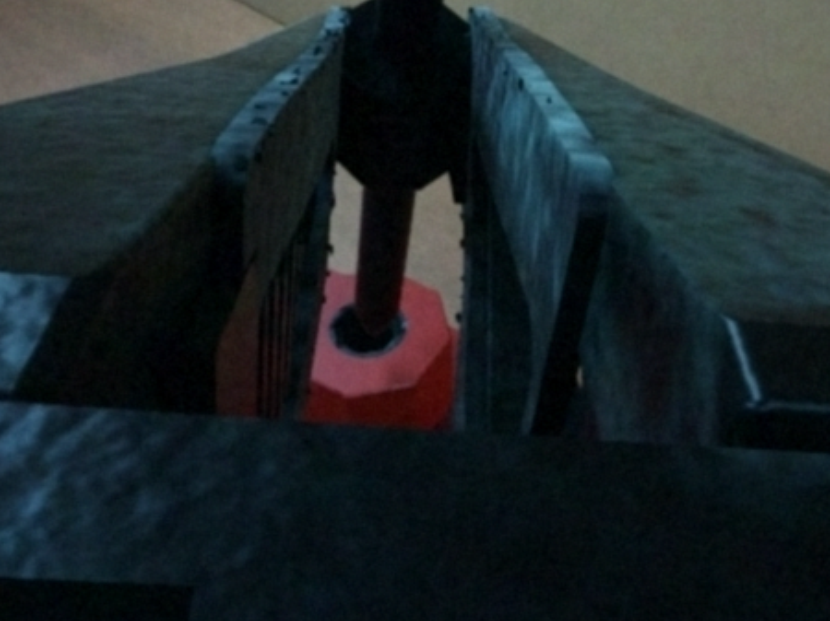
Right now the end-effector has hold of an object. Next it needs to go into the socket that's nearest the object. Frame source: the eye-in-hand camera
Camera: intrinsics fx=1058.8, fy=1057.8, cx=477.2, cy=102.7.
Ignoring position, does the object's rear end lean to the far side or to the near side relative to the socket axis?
near side
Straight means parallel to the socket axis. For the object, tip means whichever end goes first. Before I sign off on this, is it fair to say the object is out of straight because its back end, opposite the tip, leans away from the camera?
No
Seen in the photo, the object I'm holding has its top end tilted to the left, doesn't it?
No
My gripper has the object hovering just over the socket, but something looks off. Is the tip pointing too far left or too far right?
Too far left.
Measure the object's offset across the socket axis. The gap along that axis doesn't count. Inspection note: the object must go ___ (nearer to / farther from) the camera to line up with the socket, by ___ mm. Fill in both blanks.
Farther from, 4.7 mm
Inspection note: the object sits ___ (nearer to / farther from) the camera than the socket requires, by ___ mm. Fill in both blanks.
Nearer to, 4.7 mm
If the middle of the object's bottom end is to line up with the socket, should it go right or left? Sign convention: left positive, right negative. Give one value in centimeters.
0.09
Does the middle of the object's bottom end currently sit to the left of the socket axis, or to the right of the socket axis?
right
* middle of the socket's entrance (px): (367, 327)
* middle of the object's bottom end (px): (374, 327)
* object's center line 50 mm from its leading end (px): (402, 72)
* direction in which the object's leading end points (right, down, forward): [-0.13, 0.66, 0.74]
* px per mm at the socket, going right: 7.2
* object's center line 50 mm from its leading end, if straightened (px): (349, 5)
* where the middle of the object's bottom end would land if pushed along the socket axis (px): (376, 353)
